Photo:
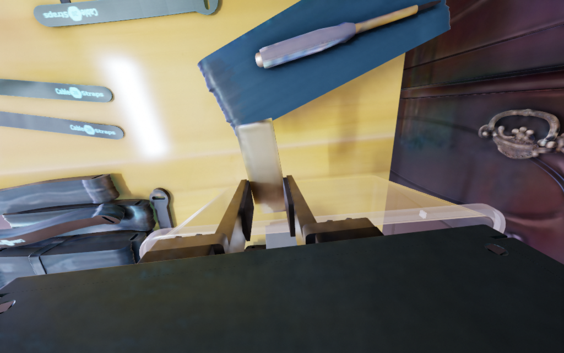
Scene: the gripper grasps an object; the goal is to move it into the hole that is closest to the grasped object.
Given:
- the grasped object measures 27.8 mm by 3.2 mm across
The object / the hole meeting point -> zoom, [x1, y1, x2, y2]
[170, 80, 350, 260]
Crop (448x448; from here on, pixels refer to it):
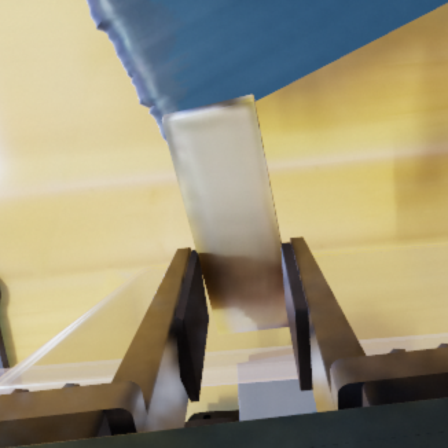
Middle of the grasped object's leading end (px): (258, 328)
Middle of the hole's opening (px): (286, 423)
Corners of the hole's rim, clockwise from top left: (253, 421), (316, 410), (319, 426), (255, 437)
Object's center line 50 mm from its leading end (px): (233, 219)
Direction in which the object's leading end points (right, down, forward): [0.11, 0.74, 0.66]
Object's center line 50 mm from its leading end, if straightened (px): (222, 232)
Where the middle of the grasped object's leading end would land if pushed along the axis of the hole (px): (294, 427)
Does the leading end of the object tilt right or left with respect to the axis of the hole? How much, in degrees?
Left, 5 deg
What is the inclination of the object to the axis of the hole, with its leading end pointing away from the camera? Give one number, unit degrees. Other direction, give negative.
-4
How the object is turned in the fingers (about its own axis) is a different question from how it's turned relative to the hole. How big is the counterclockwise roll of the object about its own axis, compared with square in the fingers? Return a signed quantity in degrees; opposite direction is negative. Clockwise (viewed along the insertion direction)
0
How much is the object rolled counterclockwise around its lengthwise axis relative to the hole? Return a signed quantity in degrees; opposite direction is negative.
0
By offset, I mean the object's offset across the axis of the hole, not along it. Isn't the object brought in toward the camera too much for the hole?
Yes
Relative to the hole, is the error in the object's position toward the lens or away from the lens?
Toward the lens
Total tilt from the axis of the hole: 6 deg
